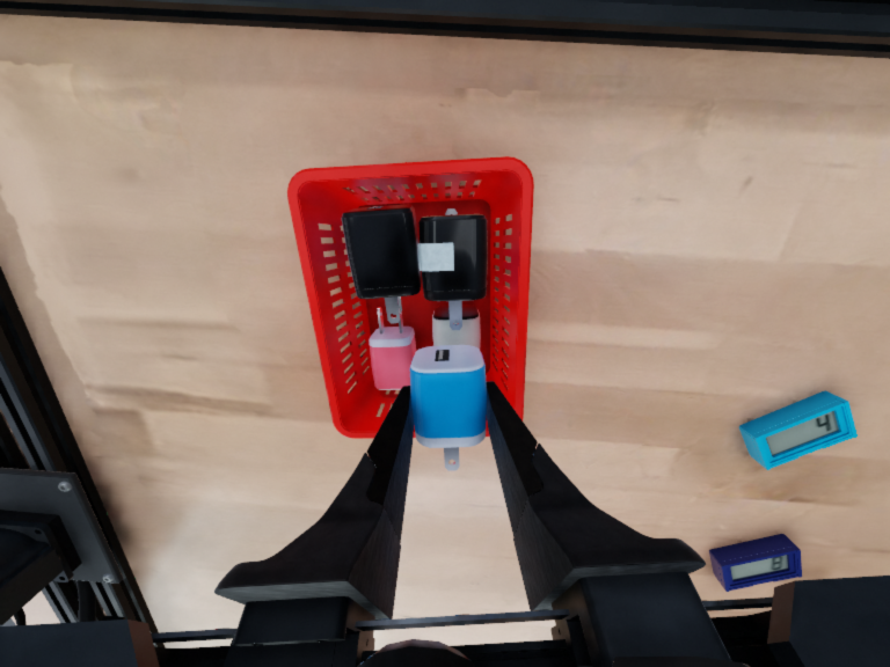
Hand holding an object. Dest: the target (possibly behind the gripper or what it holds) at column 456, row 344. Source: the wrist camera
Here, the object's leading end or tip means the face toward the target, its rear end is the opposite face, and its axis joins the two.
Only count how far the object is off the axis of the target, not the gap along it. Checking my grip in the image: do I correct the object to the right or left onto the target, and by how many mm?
Right, 3.3 mm
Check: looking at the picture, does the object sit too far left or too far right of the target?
Too far left
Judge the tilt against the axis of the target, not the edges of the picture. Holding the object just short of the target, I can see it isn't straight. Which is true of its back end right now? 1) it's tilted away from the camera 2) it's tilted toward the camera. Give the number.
2
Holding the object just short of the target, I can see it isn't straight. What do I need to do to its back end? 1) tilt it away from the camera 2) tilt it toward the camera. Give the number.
1
